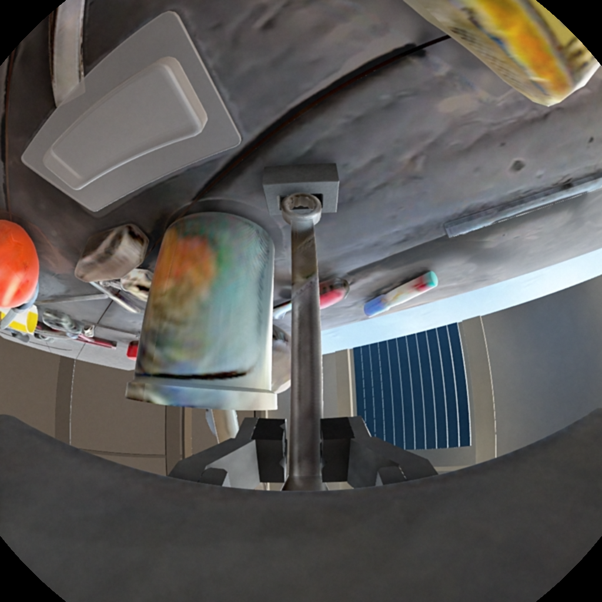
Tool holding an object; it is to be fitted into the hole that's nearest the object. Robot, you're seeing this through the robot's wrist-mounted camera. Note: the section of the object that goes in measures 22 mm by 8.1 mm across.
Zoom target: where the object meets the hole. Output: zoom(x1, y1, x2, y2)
zoom(220, 150, 400, 330)
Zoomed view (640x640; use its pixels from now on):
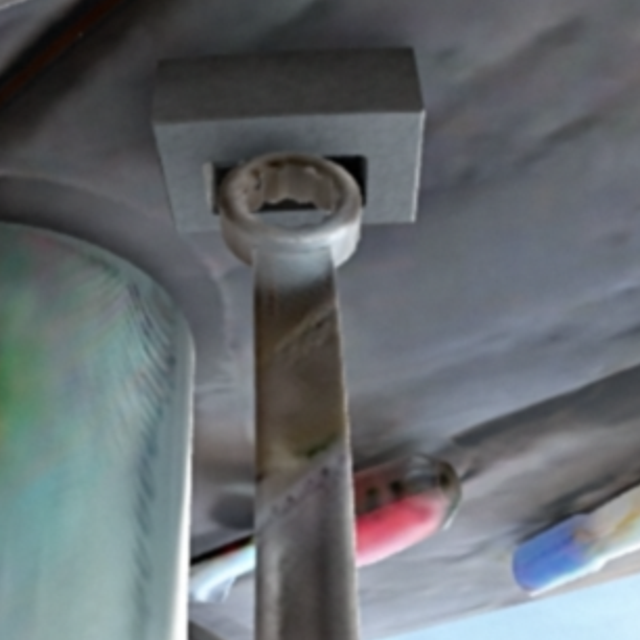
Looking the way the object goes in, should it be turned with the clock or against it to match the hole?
Against it
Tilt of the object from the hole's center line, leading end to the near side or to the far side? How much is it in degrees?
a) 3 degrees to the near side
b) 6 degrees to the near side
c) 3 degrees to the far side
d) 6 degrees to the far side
d
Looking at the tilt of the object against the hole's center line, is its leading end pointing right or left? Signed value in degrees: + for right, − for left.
1
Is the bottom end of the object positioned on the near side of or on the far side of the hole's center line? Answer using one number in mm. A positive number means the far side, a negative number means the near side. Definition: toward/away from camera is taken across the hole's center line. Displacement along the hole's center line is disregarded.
-5.9
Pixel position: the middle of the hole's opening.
[286, 185]
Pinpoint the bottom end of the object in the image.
[287, 168]
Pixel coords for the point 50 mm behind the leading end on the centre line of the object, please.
[289, 413]
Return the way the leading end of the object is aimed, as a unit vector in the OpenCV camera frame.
[-0.01, -0.88, 0.47]
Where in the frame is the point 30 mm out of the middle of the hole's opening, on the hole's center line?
[290, 327]
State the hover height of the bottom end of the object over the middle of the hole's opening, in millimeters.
1.7 mm
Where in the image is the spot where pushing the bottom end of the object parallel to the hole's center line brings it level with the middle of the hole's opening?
[286, 161]
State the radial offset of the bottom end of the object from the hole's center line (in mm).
5.9 mm
